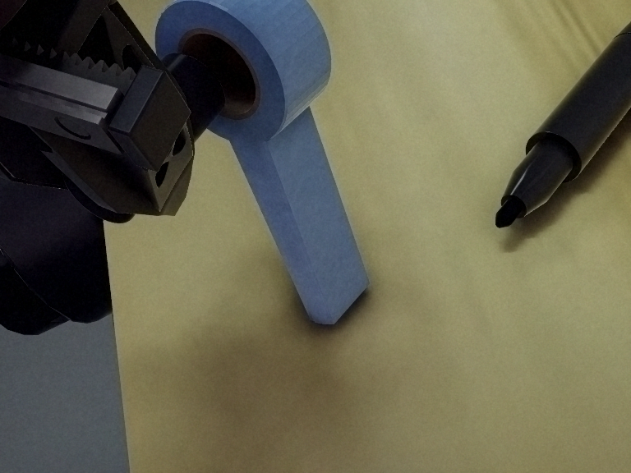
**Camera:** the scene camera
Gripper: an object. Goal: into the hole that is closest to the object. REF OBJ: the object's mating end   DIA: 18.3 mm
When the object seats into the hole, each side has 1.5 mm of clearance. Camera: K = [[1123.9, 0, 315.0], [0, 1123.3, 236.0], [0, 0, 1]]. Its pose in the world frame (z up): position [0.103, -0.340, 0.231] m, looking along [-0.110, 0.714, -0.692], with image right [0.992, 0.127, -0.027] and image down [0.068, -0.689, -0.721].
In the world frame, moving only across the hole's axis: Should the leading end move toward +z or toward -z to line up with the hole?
+z

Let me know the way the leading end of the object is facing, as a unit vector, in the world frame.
[0.38, 0.92, 0.12]

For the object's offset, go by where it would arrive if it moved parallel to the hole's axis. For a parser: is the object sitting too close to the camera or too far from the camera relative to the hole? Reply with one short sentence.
It is too far from the camera.

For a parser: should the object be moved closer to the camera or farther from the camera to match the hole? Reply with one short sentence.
It should be moved closer to the camera.

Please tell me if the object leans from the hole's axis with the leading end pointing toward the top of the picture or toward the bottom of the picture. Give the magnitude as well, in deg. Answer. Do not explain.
8.1 degrees up

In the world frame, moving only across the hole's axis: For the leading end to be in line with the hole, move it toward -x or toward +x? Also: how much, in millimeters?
5 mm +x

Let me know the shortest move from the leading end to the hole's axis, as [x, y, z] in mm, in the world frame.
[5.0, -2.6, 2.9]

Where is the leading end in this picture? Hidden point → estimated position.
[193, 83]

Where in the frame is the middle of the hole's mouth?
[218, 75]

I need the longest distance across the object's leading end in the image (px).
79

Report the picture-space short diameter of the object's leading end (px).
44

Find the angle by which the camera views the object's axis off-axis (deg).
55.7

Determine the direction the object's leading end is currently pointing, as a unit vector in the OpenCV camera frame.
[0.49, -0.69, 0.53]

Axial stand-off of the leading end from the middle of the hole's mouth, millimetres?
3 mm

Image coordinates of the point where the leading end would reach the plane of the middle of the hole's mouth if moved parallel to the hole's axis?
[200, 77]
